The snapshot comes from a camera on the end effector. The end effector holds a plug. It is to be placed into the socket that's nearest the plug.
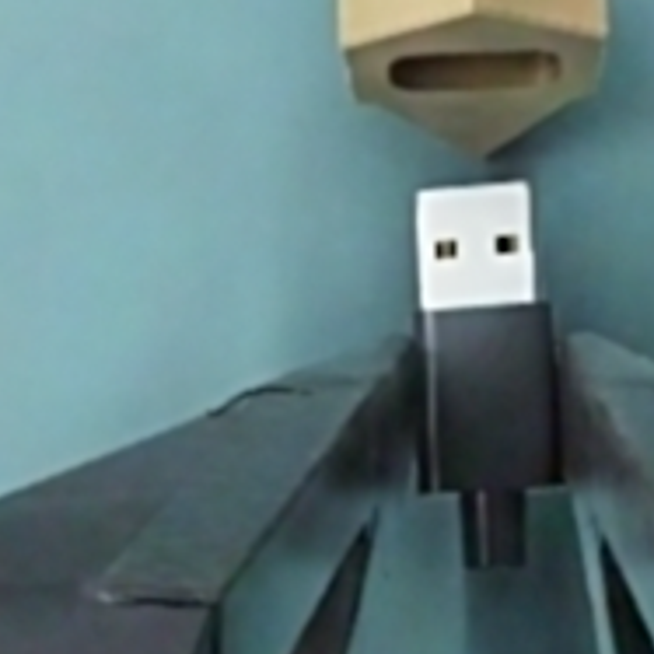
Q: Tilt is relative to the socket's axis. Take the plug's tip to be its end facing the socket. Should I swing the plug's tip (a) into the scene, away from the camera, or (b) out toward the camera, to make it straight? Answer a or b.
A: a

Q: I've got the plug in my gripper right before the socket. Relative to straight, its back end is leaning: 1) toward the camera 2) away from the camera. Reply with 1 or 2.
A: 2

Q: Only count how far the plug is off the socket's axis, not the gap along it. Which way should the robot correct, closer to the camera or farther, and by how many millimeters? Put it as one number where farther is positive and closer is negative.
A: -8.1 mm
